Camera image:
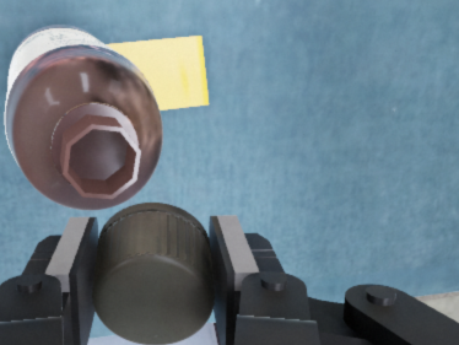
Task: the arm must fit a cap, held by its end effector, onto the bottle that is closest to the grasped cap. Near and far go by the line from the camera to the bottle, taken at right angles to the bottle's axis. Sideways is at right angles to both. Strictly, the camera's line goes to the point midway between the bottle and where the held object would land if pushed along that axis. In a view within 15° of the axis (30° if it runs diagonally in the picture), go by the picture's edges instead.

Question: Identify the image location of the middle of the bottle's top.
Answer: [102, 162]

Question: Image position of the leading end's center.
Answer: [154, 249]

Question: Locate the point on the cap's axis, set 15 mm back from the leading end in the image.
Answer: [153, 290]

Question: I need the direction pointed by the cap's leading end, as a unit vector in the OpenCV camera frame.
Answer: [0.02, -0.55, 0.83]

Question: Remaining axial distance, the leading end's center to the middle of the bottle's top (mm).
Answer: 38.1 mm

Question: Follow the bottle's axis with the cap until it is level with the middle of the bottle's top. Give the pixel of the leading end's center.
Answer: [128, 202]

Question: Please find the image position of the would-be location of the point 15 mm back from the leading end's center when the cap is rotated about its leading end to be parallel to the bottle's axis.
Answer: [167, 275]

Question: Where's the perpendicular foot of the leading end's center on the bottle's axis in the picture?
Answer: [123, 202]

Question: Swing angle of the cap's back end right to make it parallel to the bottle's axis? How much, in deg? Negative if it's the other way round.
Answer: 19

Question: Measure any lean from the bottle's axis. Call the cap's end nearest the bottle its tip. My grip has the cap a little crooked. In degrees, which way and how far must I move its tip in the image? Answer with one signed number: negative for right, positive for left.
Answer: 19°

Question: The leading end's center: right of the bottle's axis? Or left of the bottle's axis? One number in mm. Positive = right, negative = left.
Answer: 1.3

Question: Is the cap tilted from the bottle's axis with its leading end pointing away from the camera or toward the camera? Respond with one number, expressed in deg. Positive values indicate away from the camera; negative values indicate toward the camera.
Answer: -10

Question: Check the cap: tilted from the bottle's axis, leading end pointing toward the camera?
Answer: yes

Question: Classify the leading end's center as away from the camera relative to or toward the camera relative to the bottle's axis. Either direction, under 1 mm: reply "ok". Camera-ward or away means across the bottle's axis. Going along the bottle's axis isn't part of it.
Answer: away

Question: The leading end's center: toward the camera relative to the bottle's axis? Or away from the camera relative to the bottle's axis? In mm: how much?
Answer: away, 15.8 mm
